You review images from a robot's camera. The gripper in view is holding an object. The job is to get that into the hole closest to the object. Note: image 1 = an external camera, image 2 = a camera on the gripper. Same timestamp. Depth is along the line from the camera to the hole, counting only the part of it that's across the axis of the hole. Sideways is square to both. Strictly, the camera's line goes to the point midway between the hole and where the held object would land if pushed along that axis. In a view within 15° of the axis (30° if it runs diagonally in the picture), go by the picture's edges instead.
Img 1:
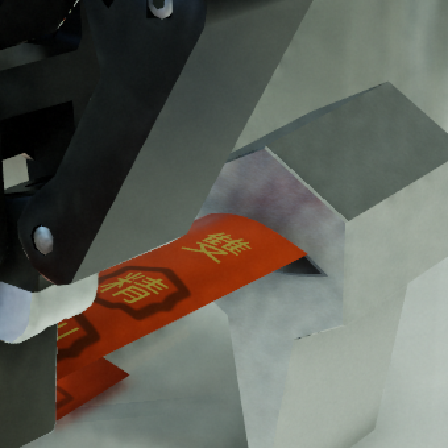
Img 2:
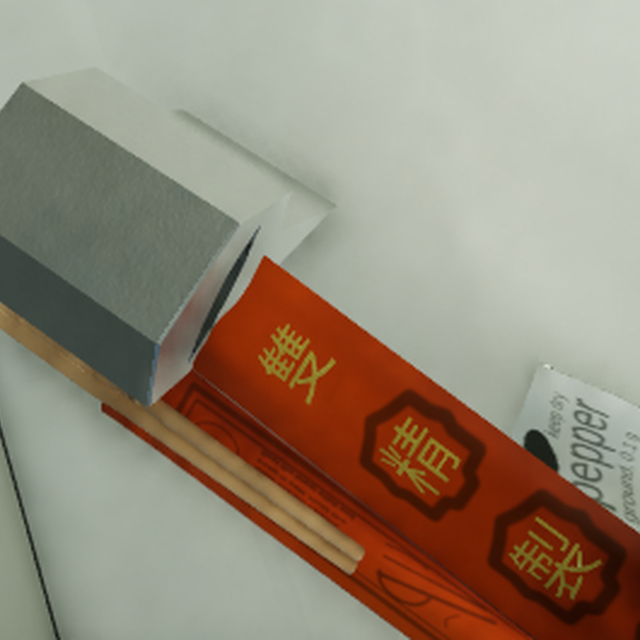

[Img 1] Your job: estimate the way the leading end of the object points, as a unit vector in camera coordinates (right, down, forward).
[0.66, -0.30, 0.69]
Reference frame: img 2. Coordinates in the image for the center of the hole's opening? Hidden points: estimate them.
[223, 295]
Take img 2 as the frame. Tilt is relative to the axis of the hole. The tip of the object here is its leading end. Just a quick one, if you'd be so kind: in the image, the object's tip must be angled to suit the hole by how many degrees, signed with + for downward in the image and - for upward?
+3°
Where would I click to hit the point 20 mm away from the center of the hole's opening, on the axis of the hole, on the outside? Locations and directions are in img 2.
[311, 354]
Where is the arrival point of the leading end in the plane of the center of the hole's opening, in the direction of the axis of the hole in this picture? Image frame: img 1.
[266, 227]
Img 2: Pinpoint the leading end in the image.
[224, 311]
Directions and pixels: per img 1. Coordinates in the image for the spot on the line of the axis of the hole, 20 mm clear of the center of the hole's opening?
[207, 283]
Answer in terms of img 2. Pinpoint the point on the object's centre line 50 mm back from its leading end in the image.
[453, 487]
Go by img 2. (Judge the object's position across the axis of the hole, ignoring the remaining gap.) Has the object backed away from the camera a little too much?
No
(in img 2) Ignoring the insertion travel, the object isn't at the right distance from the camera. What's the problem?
It's too close to the camera.
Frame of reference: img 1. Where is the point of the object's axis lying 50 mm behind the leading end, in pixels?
[98, 308]
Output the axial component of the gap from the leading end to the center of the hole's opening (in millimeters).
2.9 mm
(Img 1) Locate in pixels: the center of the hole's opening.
[263, 250]
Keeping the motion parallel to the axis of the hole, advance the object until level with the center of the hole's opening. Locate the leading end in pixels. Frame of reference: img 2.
[211, 302]
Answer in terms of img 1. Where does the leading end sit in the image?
[258, 232]
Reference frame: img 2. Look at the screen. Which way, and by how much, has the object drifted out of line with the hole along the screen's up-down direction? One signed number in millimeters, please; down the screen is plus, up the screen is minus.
+2.2 mm
